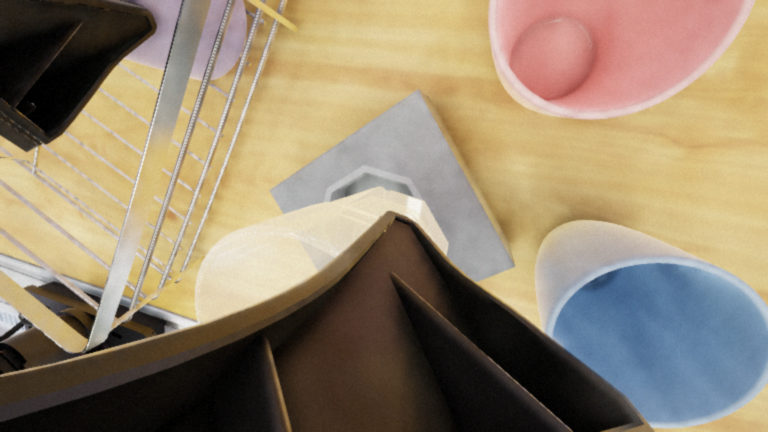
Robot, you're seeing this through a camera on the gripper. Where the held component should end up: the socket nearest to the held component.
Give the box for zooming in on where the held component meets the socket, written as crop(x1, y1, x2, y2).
crop(250, 60, 530, 340)
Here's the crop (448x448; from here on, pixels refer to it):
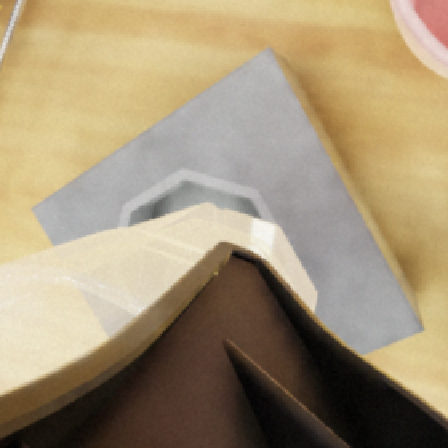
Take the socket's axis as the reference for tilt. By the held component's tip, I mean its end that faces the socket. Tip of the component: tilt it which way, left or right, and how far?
5° to the left
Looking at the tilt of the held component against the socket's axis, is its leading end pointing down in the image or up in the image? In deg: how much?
up, 4°
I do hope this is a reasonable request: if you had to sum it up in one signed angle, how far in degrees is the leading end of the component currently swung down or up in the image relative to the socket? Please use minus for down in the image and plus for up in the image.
+4°
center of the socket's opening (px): [198, 267]
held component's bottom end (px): [223, 294]
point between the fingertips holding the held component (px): [113, 366]
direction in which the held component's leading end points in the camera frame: [0.35, -0.30, 0.89]
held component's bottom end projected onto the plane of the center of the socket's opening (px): [244, 268]
